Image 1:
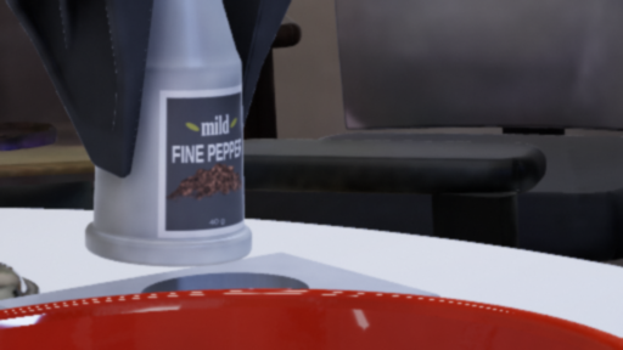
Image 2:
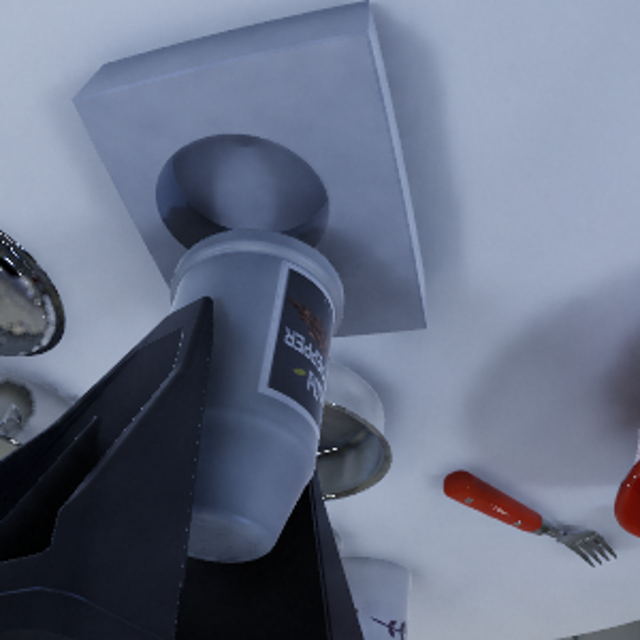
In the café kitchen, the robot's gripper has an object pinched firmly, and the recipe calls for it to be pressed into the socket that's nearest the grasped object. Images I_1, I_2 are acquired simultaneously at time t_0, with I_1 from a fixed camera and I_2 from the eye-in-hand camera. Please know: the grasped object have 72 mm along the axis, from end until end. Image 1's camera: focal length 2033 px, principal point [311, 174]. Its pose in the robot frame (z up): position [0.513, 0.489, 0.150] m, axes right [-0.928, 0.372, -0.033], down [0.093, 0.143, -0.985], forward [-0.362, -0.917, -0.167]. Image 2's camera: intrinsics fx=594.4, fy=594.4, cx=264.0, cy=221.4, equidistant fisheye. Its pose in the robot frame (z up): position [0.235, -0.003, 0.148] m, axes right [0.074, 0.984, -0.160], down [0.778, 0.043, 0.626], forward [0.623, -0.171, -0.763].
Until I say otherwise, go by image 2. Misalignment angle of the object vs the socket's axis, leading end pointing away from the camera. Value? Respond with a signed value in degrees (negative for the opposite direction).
3.8
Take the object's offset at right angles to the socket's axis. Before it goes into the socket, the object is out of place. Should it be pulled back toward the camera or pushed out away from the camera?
Pulled back
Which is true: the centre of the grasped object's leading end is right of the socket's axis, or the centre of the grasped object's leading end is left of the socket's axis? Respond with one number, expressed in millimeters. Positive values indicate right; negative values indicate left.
10.7
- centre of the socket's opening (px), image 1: [225, 290]
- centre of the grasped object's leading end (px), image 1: [168, 250]
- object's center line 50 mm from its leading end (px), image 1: [172, 68]
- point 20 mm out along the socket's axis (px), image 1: [222, 220]
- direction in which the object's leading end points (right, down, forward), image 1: [-0.03, 0.99, 0.17]
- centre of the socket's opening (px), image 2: [240, 207]
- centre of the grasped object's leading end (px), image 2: [257, 293]
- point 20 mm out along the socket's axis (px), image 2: [225, 257]
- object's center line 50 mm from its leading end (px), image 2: [222, 448]
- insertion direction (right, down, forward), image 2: [0.16, -0.63, 0.76]
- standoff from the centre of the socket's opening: 14.7 mm
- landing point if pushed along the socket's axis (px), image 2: [266, 257]
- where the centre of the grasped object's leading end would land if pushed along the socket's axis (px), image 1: [170, 302]
